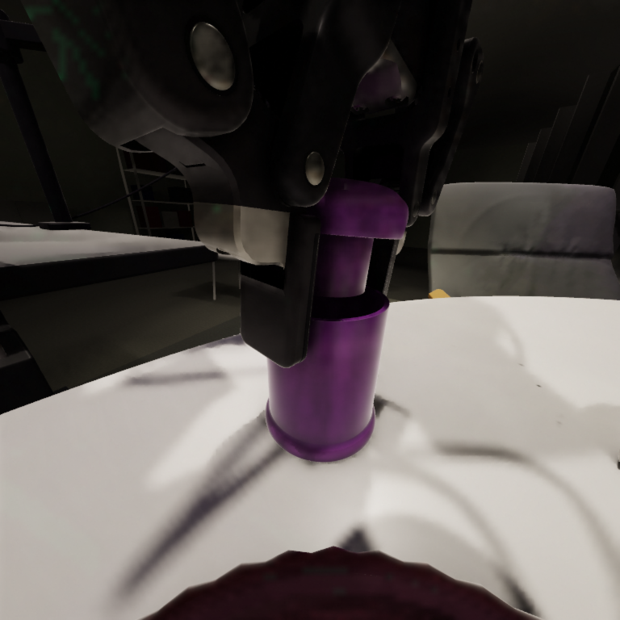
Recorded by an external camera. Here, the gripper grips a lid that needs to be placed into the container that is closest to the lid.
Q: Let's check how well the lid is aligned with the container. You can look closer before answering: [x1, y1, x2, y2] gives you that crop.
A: [210, 140, 470, 400]
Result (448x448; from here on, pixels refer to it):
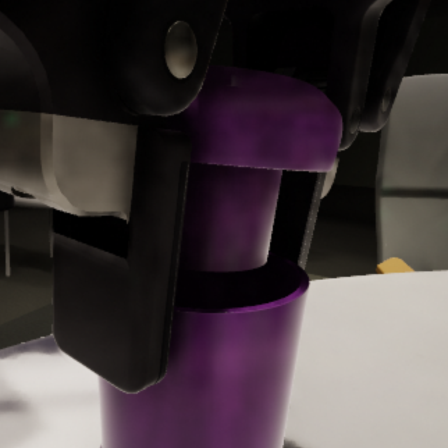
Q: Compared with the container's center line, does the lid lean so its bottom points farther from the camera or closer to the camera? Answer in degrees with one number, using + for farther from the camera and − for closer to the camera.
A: -2
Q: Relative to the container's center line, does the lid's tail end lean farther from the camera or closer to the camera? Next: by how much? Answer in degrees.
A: farther, 2°
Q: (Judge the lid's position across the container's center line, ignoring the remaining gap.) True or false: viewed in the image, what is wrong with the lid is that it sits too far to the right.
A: False
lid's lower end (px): [194, 249]
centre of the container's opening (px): [199, 267]
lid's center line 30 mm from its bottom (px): [212, 84]
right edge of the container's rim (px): [299, 271]
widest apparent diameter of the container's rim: 201 px
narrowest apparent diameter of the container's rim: 65 px
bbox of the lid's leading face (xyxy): [122, 233, 266, 271]
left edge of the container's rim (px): [101, 263]
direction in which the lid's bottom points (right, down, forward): [-0.08, 0.93, 0.35]
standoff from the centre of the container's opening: 3.1 mm
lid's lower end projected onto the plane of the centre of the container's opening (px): [193, 264]
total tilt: 4°
